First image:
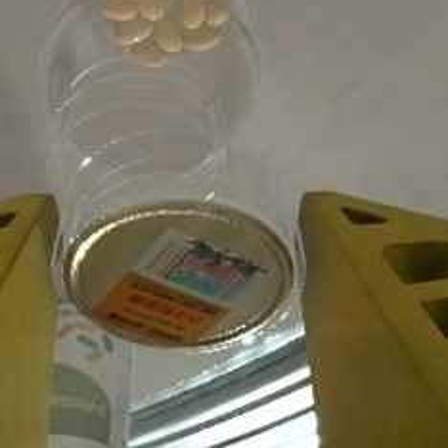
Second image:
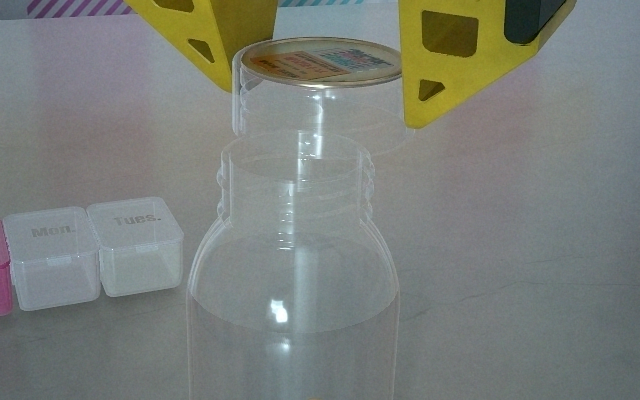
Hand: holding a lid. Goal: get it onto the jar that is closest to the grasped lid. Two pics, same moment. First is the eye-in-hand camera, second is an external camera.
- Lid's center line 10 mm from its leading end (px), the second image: (324, 81)
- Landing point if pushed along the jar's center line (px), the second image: (322, 163)
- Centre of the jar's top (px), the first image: (137, 177)
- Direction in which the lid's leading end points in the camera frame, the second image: [-0.03, 0.91, 0.41]
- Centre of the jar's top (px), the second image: (296, 153)
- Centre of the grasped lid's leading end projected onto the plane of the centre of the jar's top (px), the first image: (179, 188)
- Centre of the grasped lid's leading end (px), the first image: (179, 220)
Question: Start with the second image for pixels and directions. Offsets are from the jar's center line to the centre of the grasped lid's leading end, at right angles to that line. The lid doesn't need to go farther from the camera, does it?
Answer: Yes, it does.
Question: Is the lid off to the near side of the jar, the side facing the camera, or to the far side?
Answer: near
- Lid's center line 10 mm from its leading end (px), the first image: (178, 263)
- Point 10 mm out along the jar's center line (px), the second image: (297, 111)
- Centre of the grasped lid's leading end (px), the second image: (323, 126)
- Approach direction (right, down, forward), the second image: [-0.03, 0.91, 0.40]
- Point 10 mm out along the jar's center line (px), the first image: (133, 215)
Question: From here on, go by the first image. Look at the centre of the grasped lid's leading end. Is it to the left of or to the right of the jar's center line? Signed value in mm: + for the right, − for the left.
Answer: 8
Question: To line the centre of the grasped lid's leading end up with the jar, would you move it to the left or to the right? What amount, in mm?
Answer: 8 mm left
